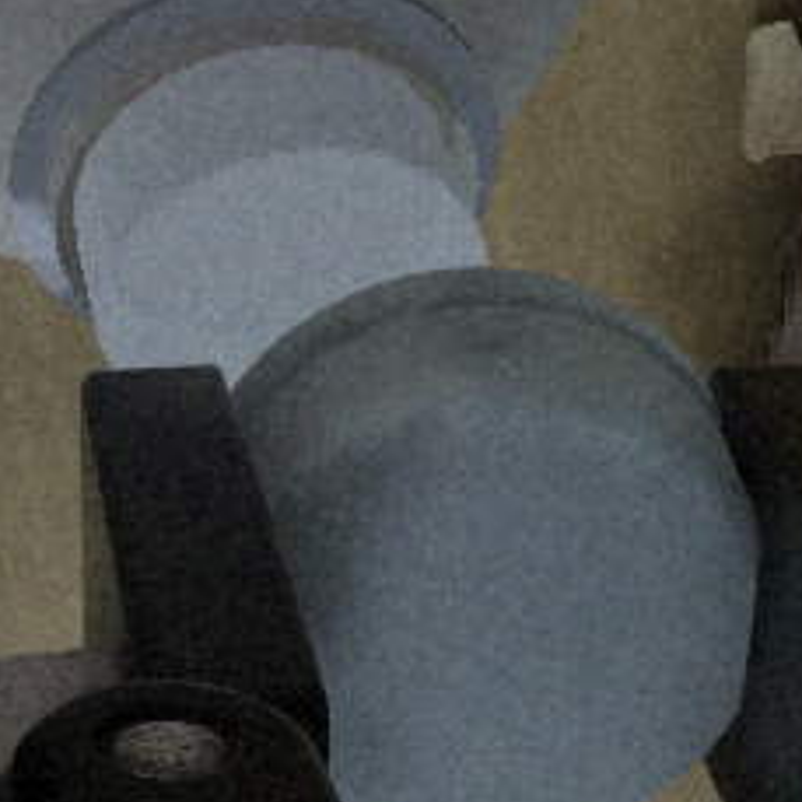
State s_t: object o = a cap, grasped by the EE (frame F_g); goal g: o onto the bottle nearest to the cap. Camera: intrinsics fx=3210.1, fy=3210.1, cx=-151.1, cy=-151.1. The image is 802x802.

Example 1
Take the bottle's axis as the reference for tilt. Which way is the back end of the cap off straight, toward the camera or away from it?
Toward the camera, by 14°.

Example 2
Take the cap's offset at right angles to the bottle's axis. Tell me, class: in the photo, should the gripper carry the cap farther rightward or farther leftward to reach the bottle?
It should carry it farther leftward.

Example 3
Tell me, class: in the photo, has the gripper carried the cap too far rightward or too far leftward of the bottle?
It has carried it too far rightward.

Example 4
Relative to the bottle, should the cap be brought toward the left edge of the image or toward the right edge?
It should be brought toward the left edge.

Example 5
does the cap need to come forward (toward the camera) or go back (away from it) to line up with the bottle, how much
forward, 2 mm

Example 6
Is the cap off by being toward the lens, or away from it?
Away from the lens, 2 mm.
